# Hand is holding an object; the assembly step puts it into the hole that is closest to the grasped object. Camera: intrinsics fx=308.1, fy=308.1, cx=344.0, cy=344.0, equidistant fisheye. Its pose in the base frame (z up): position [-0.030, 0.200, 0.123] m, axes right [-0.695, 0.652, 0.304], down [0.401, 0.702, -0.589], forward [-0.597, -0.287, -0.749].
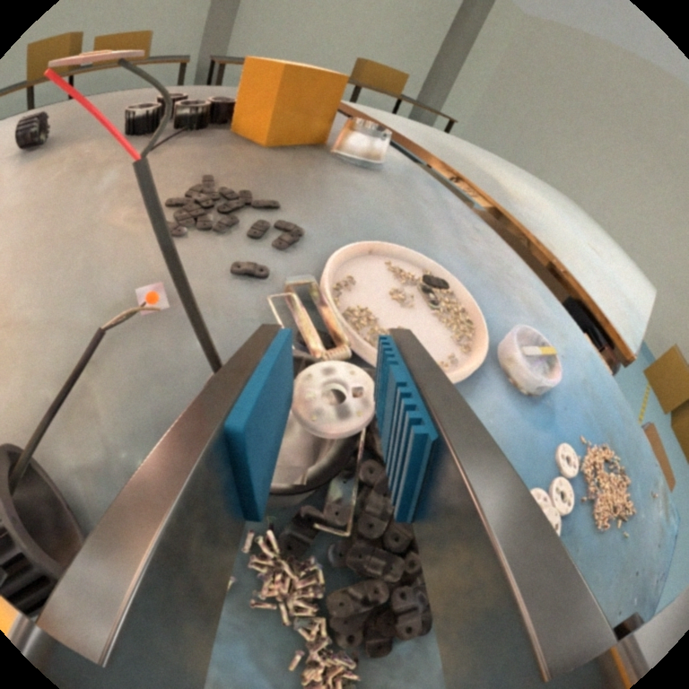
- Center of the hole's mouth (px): (280, 412)
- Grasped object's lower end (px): (333, 399)
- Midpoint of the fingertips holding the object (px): (334, 365)
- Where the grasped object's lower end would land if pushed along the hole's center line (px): (326, 410)
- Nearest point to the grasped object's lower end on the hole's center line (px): (284, 401)

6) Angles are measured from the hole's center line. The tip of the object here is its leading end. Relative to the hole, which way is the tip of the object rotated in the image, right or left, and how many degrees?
Right, 16.0 degrees

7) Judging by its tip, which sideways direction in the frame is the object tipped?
Right

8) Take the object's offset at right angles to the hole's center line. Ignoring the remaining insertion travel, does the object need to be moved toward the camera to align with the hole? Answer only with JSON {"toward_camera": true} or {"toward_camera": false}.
{"toward_camera": true}

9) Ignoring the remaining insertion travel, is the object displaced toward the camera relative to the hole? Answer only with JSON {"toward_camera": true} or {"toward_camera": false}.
{"toward_camera": false}

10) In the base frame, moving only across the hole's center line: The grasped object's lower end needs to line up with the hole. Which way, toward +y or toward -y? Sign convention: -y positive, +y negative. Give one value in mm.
7.6

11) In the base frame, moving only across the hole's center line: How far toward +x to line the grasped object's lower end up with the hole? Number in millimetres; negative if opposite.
12.5

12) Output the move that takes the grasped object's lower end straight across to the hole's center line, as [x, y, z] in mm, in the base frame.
[12.5, -7.6, 0.0]
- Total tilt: 16.0°
